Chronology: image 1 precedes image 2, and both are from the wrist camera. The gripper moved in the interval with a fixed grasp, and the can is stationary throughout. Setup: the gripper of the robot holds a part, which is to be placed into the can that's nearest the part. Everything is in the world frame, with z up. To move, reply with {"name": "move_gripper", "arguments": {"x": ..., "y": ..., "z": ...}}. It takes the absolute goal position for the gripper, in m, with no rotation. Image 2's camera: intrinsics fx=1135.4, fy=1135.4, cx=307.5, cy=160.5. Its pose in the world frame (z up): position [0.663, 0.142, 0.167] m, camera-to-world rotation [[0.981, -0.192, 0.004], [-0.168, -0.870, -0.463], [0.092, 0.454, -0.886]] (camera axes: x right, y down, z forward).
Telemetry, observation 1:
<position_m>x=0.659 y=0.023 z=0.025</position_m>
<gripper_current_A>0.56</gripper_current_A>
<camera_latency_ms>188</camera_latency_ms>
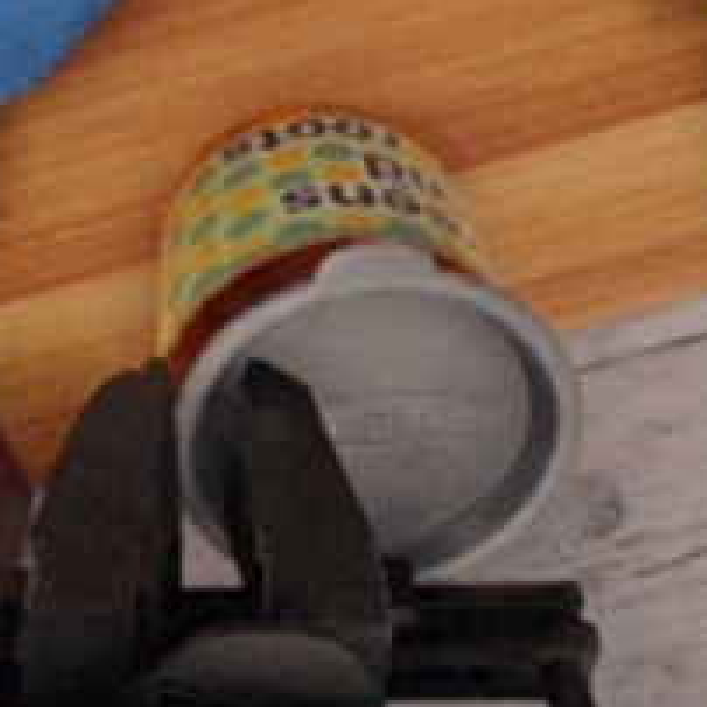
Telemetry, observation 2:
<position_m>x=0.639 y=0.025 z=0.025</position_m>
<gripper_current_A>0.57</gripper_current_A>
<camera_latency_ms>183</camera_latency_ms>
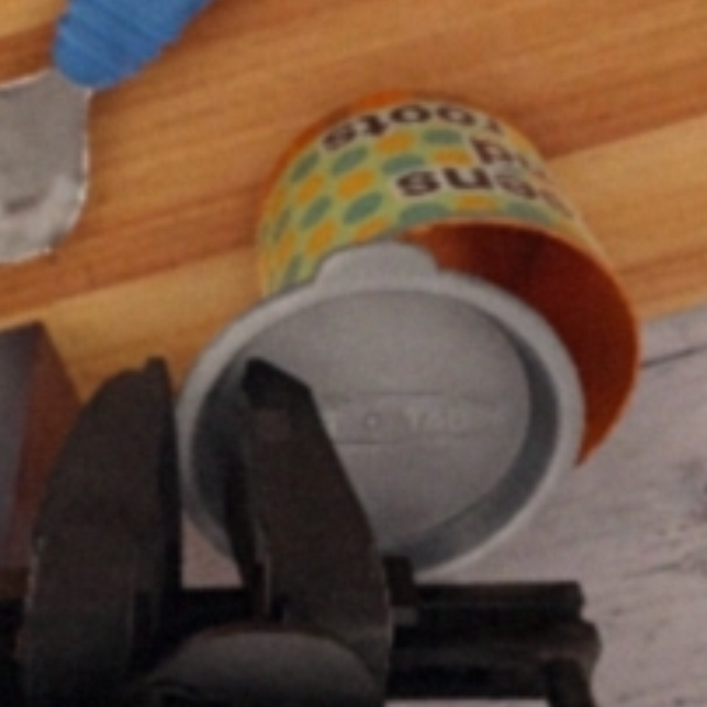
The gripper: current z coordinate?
0.025 m
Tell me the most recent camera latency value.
183 ms
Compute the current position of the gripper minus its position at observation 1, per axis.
x=-0.020 y=0.002 z=0.000
